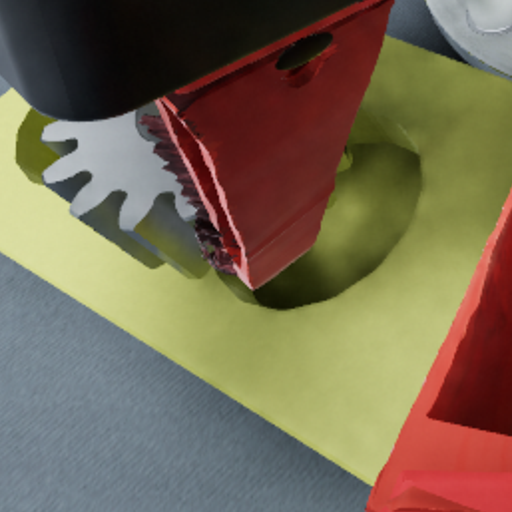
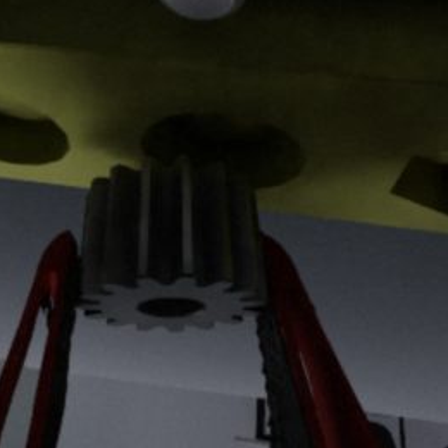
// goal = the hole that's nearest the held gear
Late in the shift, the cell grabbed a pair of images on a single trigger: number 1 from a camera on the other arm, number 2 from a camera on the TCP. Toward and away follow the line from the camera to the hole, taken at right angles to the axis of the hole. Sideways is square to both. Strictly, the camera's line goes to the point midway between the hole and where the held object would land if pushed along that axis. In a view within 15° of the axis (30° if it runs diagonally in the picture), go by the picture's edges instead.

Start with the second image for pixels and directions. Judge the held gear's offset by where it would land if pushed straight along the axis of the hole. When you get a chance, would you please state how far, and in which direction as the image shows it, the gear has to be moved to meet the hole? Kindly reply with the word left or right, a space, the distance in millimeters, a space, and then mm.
right 11.5 mm

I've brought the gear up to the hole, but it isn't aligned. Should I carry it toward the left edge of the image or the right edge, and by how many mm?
The right edge, 11.5 mm

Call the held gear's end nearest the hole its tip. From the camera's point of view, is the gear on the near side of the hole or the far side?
The far side.

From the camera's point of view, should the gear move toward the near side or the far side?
Toward the near side.

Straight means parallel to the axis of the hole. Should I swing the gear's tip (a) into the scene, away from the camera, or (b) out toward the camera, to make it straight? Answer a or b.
b

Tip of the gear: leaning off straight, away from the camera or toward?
Away

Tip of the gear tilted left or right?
Left

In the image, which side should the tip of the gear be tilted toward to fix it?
Right
